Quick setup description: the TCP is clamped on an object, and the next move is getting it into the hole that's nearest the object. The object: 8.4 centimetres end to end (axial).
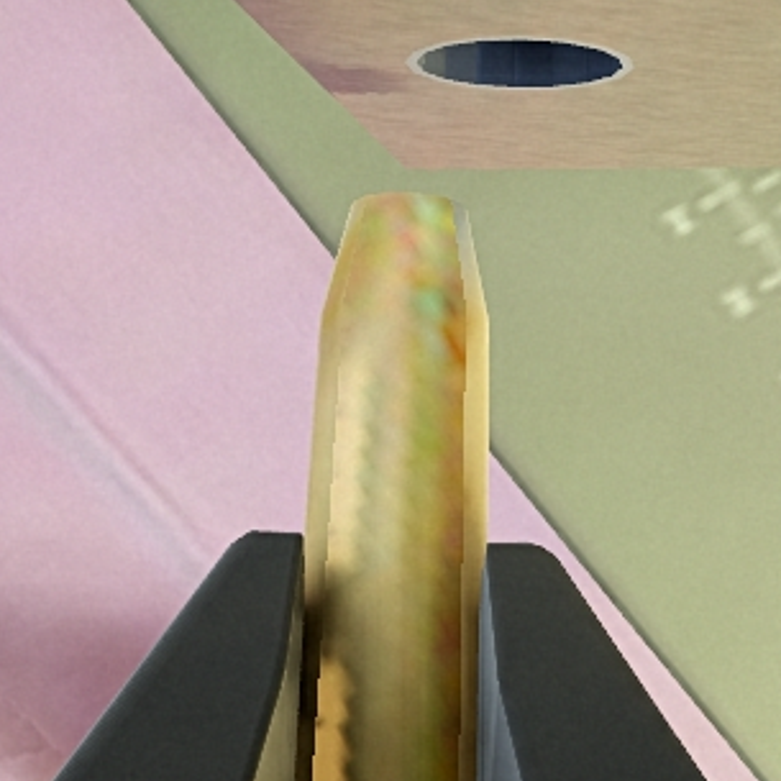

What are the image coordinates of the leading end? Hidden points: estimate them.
(409, 193)
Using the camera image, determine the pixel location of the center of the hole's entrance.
(519, 64)
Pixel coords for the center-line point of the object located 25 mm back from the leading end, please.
(389, 690)
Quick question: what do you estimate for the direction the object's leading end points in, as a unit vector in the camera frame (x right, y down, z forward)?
[0.04, -0.95, 0.32]
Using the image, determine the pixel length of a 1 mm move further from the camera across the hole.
4.5
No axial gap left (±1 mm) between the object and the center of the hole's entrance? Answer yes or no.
No
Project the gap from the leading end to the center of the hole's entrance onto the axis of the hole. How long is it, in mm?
5.9 mm
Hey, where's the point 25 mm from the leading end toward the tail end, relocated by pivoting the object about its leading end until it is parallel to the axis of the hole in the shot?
(396, 691)
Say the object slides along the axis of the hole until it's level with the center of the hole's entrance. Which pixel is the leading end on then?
(412, 82)
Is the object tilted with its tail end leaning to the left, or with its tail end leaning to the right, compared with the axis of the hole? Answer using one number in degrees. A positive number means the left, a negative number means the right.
+0.7
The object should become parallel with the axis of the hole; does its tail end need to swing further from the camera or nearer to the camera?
Further
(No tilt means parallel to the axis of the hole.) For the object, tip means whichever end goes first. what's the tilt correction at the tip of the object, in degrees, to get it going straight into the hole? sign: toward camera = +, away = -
+6.1°
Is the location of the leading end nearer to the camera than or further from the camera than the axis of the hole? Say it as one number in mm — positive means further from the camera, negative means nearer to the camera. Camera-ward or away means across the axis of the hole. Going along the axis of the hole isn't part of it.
+4.7
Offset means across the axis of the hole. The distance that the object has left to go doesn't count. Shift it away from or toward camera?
Toward
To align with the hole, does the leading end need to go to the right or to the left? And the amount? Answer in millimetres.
Right, 5.5 mm
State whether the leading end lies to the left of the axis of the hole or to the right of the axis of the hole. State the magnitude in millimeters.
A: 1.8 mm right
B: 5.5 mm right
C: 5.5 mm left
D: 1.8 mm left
C
